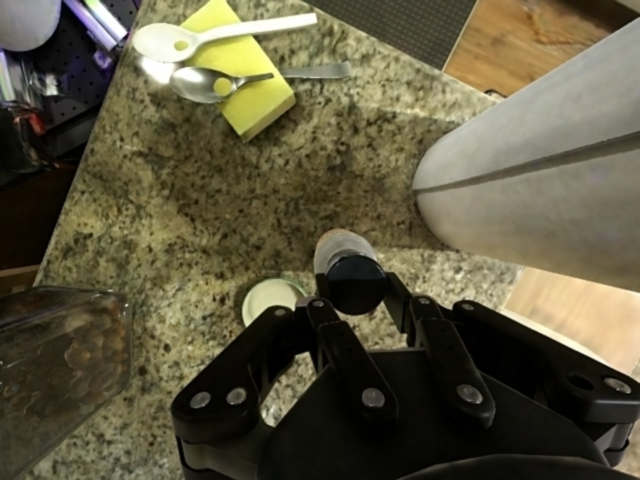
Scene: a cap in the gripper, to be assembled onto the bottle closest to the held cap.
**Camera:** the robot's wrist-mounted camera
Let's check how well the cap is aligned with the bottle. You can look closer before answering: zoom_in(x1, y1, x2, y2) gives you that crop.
zoom_in(300, 220, 400, 320)
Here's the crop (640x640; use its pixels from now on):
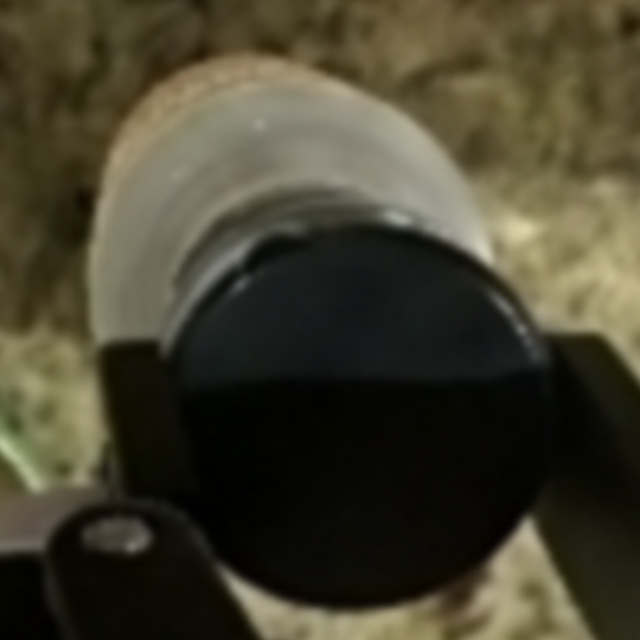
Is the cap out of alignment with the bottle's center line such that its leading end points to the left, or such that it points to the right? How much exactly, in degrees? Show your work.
Leading end at (337, 381)
10 mm back along its center line: (353, 414)
If it were straight, that would be at (350, 406)
The difference has a component of 3.9 px to the right
At about 10.0 px/mm, that's 3.9 / 10.0 = 0.4 mm
Its back end leans asin(0.4 / 10) = 2° that way, so its leading end points to the left
So: Left, 2°
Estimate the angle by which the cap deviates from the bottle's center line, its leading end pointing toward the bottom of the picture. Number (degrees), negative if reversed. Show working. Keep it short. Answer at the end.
Leading end at (337, 381)
10 mm back along its center line: (353, 414)
If it were straight, that would be at (350, 406)
The difference has a component of 8.6 px toward the bottom of the picture
At about 9.79 px/mm, that's 8.6 / 9.79 = 0.9 mm
Its back end leans asin(0.9 / 10) = 5° that way, so its leading end points toward the top of the picture
So: -5
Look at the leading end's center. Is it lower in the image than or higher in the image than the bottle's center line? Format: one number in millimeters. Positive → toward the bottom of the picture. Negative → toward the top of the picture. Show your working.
Leading end at (337, 381), bottle at (311, 325)
Gap along the axis ≈ 5.5 mm
Pushed straight on, it lands at (331, 369)
Its miss has a component of 43.9 px toward the bottom of the picture
Scale that way ≈ 8.98 px/mm
Offset = 43.9 / 8.98 = 4.9 mm
So: 4.9
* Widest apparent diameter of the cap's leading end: 379 px
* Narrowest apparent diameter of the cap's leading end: 358 px
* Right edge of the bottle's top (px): (457, 325)
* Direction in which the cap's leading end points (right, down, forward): [-0.03, -0.18, 0.98]
